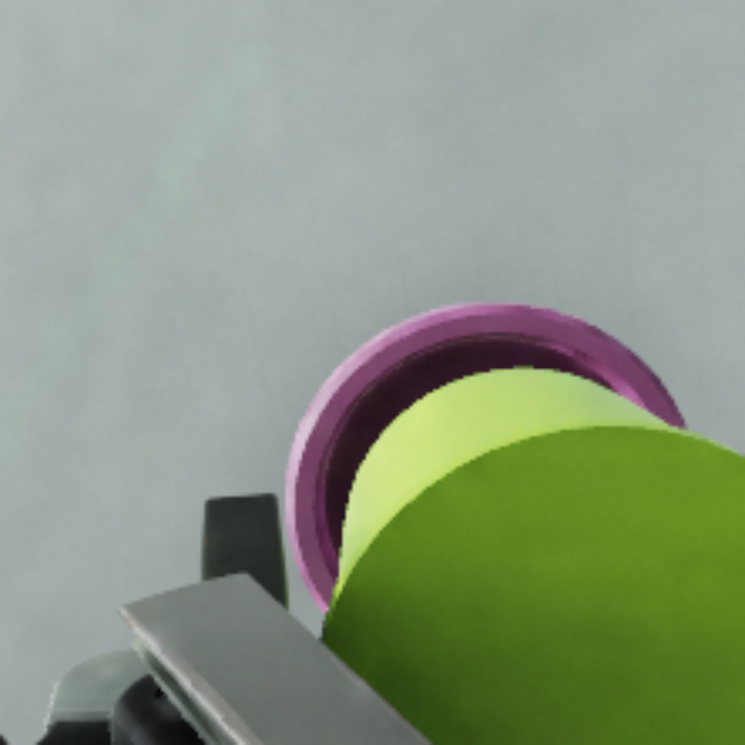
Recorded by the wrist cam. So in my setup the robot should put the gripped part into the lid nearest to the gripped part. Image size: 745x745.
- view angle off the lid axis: 16°
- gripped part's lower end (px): (513, 522)
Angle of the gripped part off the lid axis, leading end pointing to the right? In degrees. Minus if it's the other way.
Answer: 0
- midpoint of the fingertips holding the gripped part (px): (533, 563)
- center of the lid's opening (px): (494, 500)
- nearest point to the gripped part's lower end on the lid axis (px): (523, 535)
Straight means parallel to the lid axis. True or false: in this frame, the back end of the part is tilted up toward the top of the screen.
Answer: False
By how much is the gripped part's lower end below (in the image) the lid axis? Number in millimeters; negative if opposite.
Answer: -2
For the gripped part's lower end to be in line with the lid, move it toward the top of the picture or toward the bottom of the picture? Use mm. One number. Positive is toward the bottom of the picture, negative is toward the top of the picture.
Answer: 2
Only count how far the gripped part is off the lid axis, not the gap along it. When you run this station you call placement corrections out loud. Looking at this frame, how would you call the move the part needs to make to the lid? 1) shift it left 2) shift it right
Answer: 2
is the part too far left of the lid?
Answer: yes
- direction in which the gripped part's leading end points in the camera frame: [-0.07, -0.19, 0.98]
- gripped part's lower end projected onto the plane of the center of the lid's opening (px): (485, 487)
